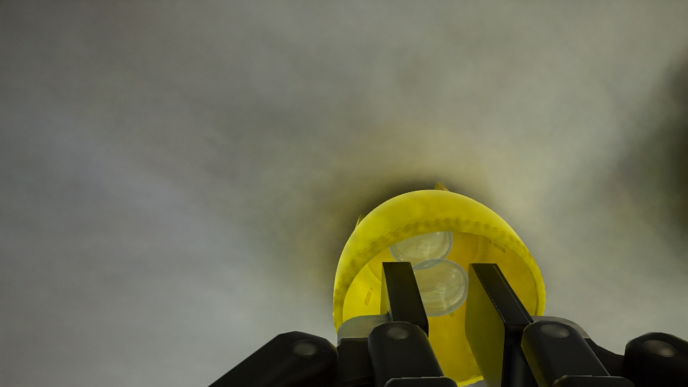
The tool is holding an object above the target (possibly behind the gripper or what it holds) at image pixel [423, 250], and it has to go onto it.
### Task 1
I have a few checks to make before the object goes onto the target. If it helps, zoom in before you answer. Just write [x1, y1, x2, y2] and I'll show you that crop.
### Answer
[320, 180, 490, 350]
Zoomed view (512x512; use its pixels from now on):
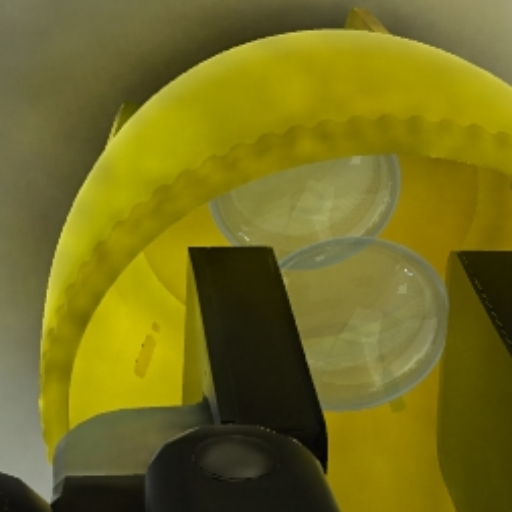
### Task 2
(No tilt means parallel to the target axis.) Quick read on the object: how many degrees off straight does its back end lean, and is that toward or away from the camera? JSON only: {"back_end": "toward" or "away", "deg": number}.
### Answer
{"back_end": "away", "deg": 9}
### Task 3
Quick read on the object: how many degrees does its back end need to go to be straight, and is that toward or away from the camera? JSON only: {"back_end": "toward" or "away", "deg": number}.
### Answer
{"back_end": "toward", "deg": 9}
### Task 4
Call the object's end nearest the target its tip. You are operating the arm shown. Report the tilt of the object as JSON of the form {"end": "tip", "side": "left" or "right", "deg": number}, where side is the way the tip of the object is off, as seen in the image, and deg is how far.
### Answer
{"end": "tip", "side": "right", "deg": 4}
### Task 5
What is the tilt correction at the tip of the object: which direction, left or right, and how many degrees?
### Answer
Left, 4°
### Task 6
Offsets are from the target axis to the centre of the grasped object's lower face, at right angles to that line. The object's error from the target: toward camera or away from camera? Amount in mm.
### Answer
Toward camera, 2.5 mm.
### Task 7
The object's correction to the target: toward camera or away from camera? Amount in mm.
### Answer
Away from camera, 2.5 mm.
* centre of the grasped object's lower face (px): x=342, y=304
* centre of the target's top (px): x=311, y=212
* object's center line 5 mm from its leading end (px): x=349, y=345
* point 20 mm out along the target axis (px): x=345, y=334
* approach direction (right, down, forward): [-0.04, -0.48, 0.88]
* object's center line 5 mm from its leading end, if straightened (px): x=351, y=338
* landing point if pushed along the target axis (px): x=310, y=191
